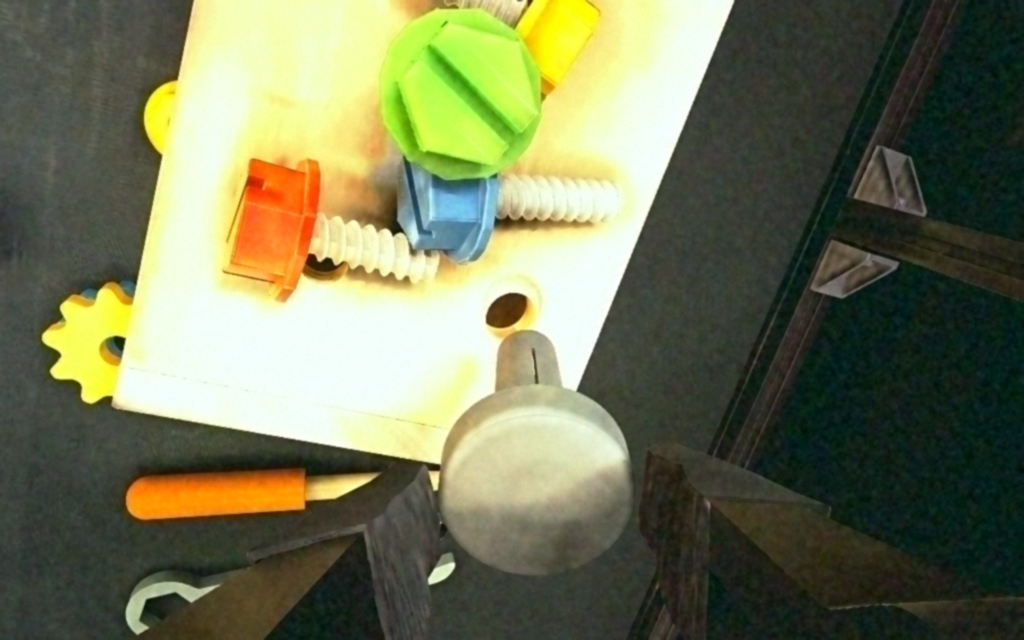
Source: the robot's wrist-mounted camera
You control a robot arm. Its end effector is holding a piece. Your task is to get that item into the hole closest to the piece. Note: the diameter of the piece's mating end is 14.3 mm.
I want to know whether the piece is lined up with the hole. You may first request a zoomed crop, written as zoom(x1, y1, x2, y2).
zoom(370, 170, 690, 490)
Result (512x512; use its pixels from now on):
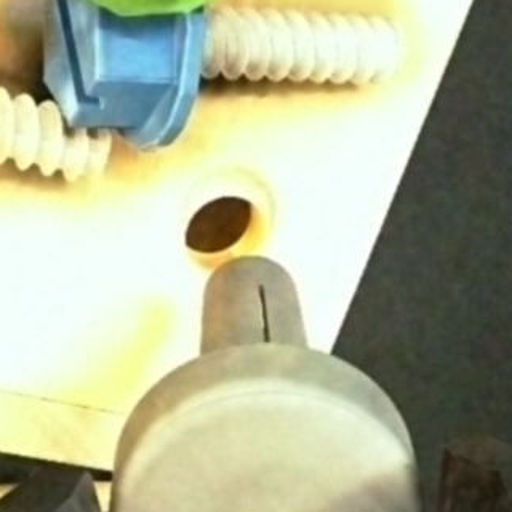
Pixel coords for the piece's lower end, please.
(250, 297)
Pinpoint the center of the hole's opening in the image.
(226, 236)
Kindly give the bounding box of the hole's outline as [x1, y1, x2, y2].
[185, 196, 267, 276]
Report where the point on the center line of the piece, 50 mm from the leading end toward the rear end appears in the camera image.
(265, 500)
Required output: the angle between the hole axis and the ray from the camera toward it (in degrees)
25.1°
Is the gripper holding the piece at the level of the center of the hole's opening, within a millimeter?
no
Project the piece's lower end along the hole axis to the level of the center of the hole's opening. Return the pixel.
(196, 215)
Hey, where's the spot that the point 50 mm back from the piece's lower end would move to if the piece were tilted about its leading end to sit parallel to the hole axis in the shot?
(372, 486)
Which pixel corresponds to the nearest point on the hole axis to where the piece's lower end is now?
(285, 322)
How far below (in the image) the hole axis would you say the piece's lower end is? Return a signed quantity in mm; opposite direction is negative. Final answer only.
-5
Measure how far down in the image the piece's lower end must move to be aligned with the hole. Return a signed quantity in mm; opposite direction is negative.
+5
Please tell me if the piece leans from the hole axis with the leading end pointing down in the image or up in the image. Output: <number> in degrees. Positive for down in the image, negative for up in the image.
-1.0
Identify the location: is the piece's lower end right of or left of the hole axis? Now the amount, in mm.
left, 6 mm
